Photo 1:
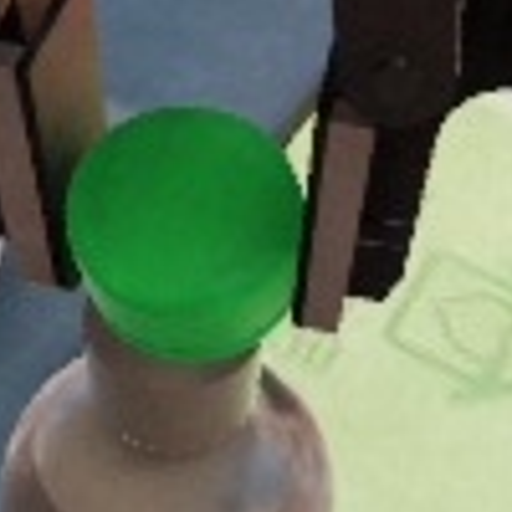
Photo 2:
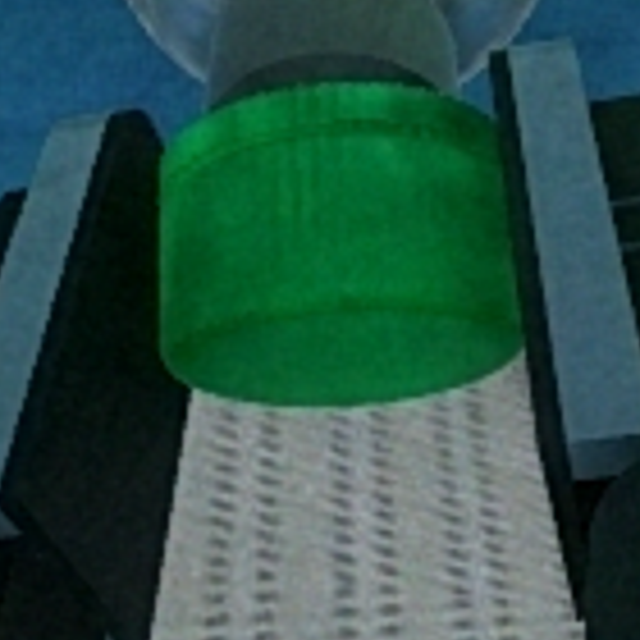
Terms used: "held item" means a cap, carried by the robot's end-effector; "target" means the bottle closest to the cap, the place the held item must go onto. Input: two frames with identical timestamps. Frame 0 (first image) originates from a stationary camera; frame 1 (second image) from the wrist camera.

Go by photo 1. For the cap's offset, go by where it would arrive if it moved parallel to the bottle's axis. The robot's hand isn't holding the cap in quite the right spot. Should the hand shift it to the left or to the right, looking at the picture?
It should shift it to the left.

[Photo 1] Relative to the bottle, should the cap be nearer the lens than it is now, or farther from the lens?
Nearer

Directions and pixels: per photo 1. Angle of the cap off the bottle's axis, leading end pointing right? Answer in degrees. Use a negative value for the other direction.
+6.0

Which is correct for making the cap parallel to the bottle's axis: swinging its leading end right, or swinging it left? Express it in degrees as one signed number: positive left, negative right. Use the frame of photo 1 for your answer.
+6.0

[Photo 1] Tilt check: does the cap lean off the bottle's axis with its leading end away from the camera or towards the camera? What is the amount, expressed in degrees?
19.7 degrees away
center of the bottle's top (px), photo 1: [175, 317]
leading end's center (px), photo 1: [196, 260]
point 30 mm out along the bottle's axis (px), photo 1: [179, 154]
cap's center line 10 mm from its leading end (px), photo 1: [190, 229]
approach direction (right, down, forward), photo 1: [-0.16, 0.62, 0.77]
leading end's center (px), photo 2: [336, 166]
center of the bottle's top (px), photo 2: [333, 157]
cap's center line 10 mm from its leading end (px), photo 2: [342, 274]
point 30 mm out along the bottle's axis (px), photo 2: [333, 433]
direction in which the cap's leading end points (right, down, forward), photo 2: [-0.06, -0.87, 0.49]
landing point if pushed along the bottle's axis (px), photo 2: [336, 114]
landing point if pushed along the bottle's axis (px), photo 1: [195, 293]

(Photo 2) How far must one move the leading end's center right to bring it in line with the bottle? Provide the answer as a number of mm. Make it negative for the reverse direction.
-0.3
